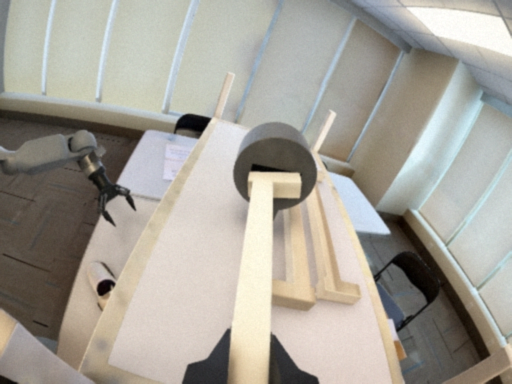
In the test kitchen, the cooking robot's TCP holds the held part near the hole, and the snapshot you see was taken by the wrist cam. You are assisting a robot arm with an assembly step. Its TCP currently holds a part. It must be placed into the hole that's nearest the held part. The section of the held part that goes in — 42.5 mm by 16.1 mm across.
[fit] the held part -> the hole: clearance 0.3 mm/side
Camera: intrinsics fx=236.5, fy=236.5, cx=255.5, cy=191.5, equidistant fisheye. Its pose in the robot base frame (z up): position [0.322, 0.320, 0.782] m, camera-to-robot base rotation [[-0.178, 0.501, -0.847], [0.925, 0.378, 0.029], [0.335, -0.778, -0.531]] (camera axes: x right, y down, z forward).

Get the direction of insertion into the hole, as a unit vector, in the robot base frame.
[-0.99, -0.14, 0.00]

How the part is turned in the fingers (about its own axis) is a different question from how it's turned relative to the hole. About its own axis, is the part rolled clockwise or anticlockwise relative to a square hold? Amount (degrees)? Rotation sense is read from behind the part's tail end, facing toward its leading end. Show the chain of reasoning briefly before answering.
Across its leading end, its midline runs from (249, 179) to (299, 180)
Square in the fingers, that would run from (249, 175) to (298, 184)
So it's rolled about 10° anticlockwise
Answer: 10° anticlockwise

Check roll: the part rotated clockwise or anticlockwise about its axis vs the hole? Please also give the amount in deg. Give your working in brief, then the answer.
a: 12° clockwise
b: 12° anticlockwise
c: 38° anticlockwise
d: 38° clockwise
Across its leading end, its midline runs from (249, 179) to (299, 180)
Matched to the hole, that would run from (249, 174) to (298, 185)
So it's rolled about 12° anticlockwise
Answer: b

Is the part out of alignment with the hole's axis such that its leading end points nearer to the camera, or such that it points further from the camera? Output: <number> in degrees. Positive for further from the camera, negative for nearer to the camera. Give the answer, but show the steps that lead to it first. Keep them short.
Leading end at (274, 179)
50 mm back along its center line: (274, 217)
If it were straight, that would be at (275, 217)
The difference has a component of 0.2 px nearer to the camera
At about 1.14 px/mm, that's 0.2 / 1.14 = 0.2 mm
Its tail end leans asin(0.2 / 50) = 0° that way
Answer: 0

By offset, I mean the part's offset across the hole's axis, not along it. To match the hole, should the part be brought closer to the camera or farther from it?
Closer

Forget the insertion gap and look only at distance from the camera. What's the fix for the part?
Move it toward the camera.

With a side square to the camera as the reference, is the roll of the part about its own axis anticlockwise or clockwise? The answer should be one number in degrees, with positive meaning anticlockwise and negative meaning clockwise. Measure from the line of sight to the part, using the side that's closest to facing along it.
-2

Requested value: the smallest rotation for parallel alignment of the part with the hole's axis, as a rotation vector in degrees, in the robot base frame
[0, 0, 1]

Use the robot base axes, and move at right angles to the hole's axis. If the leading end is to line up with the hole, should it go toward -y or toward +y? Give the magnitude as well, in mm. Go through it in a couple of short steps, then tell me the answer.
Move to the right ≈ 0.9 mm, along [-0.13, 0.91, 0.40]
Move further from the camera ≈ -2.3 mm, along [-0.06, 0.40, -0.91]
y: 0.9 × 0.91 + -2.3 × 0.4 = -0.1 mm
Answer: 0.1 mm -y

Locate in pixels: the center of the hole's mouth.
(275, 177)

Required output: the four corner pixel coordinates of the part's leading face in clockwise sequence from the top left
(249, 171), (299, 172), (298, 188), (249, 187)

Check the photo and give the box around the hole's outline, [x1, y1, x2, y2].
[248, 163, 302, 190]

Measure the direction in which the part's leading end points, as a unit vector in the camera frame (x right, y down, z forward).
[0.07, -0.55, 0.84]

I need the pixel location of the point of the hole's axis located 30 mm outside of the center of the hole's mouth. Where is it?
(276, 197)

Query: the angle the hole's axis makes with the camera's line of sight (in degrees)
30

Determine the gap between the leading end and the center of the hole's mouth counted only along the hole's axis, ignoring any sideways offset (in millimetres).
0.7

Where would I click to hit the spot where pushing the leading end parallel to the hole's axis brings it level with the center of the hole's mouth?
(274, 179)

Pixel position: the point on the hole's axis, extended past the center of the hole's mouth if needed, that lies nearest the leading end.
(275, 177)
